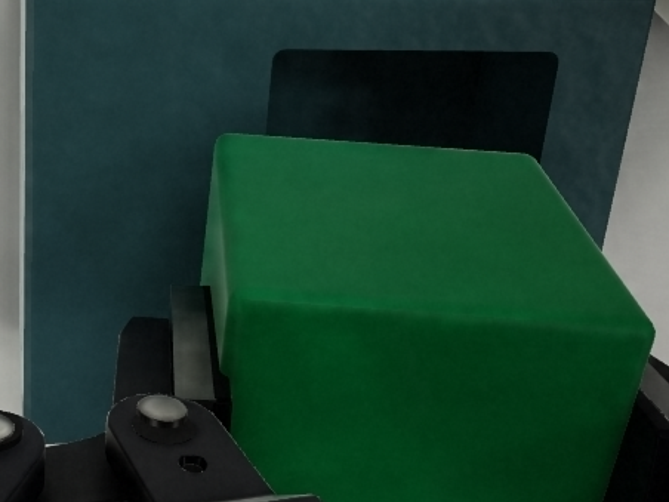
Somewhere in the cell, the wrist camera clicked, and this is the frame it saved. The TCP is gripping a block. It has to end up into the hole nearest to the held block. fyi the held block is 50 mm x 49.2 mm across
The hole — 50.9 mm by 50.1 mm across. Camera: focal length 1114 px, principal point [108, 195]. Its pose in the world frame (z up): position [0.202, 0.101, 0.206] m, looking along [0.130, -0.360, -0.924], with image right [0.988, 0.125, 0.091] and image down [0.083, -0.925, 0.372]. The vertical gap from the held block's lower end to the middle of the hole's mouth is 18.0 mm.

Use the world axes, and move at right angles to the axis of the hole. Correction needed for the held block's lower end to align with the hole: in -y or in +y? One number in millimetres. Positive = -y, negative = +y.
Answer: -10

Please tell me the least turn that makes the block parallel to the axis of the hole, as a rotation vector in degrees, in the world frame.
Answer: [-5, 8, 0]

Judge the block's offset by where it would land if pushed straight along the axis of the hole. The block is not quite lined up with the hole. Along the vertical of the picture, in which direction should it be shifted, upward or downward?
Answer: Upward

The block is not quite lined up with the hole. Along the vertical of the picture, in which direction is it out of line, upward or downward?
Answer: Downward

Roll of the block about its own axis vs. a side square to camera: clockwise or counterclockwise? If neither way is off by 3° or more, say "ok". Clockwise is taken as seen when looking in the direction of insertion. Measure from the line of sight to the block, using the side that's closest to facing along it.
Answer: Clockwise

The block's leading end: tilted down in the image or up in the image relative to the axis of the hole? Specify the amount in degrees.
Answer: Up, 4°

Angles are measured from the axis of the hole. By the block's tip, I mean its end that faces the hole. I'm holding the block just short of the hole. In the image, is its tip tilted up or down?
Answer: Up

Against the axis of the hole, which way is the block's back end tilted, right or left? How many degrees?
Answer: Left, 8°
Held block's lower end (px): [351, 279]
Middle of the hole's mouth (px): [399, 190]
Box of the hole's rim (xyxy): [249, 49, 560, 320]
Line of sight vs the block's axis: 31°
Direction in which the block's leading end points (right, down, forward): [0.05, -0.44, 0.90]
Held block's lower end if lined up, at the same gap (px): [436, 231]
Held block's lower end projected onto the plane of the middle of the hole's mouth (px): [321, 235]
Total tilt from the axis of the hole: 9°
